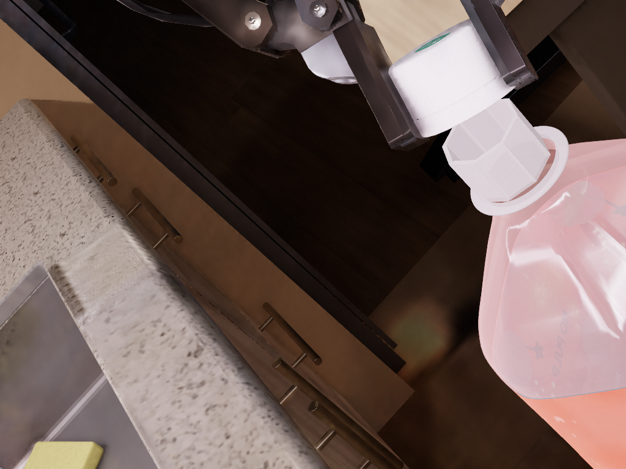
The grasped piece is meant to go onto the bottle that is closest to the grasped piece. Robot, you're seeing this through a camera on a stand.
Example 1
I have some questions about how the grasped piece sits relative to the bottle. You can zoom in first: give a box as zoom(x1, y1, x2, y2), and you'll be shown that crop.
zoom(390, 20, 580, 210)
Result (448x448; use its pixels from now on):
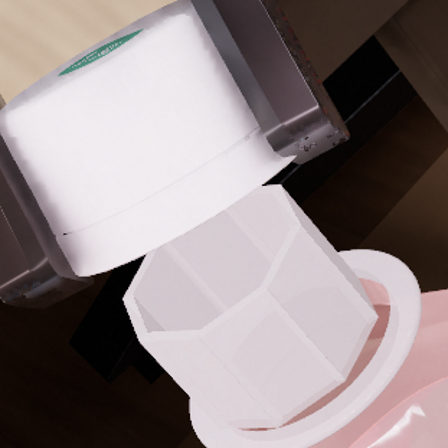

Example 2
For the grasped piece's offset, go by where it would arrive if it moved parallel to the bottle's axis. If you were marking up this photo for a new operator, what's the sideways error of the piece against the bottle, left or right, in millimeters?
Right, 2.4 mm

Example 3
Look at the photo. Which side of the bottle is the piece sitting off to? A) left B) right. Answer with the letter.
B

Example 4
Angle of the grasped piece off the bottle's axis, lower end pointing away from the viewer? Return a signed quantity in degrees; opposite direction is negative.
-22

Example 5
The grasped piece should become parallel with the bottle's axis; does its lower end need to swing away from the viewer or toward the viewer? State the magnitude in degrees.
22° away

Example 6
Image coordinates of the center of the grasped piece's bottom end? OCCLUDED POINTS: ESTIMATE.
[189, 209]

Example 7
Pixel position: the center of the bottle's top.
[209, 262]

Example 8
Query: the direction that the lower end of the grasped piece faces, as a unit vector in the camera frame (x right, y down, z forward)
[0.52, 0.83, 0.19]

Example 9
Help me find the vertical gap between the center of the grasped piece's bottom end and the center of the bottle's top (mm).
7.4

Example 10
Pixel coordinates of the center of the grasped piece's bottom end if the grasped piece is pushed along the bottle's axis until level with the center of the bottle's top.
[224, 248]
